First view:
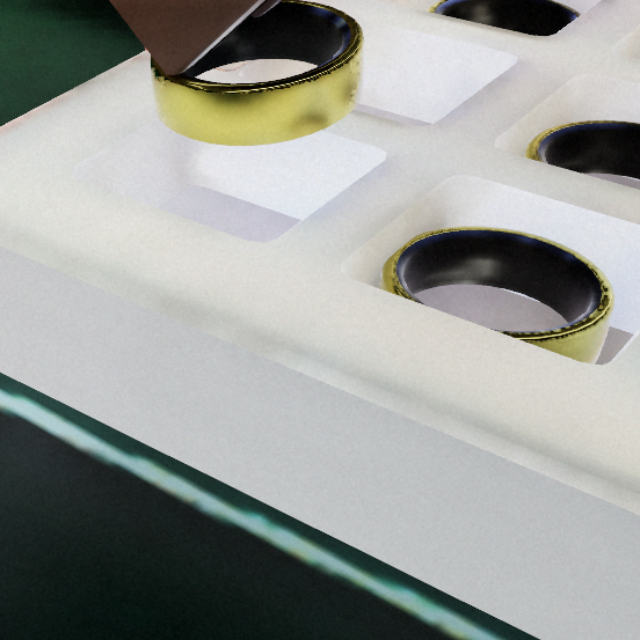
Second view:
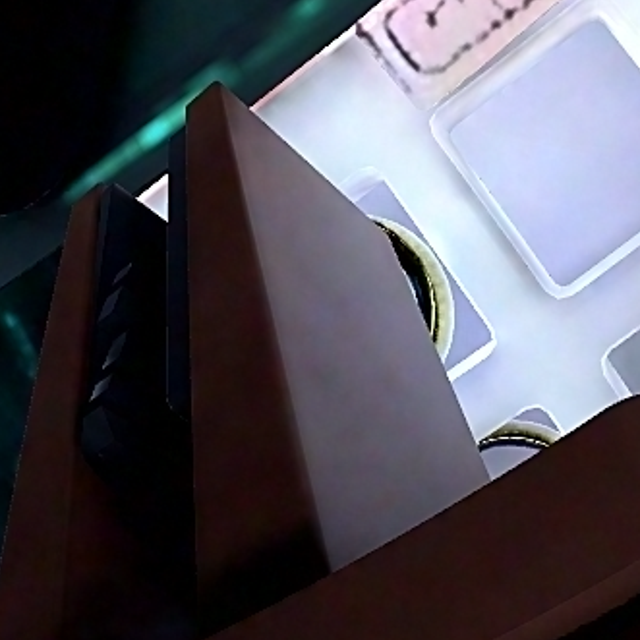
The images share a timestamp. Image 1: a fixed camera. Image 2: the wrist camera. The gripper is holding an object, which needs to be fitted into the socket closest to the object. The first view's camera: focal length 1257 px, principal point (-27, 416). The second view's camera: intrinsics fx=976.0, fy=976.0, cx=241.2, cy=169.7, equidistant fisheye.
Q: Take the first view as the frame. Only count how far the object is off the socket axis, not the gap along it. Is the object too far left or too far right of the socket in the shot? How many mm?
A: Right, 2.6 mm
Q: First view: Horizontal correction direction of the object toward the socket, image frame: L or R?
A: L
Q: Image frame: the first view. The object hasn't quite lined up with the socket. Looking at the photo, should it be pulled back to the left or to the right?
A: It should be pulled back to the left.
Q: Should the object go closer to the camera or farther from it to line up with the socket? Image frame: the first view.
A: Closer
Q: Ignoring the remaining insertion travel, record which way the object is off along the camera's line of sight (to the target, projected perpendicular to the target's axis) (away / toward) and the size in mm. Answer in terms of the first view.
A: Away, 1.8 mm
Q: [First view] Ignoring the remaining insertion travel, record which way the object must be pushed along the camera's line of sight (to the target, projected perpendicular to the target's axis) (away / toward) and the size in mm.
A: Toward, 1.8 mm
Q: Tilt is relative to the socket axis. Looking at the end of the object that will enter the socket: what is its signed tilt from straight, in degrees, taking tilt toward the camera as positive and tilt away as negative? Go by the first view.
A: -3.1°
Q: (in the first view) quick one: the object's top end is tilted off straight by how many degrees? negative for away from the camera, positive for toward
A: +3.1°
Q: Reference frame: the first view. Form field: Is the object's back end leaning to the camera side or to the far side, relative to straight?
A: The back end leans 3.1° to the camera side.
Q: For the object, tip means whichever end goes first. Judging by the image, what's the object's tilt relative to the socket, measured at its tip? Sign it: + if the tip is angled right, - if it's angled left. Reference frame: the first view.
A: 6.6°
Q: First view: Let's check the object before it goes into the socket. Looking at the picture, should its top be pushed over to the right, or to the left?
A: Right
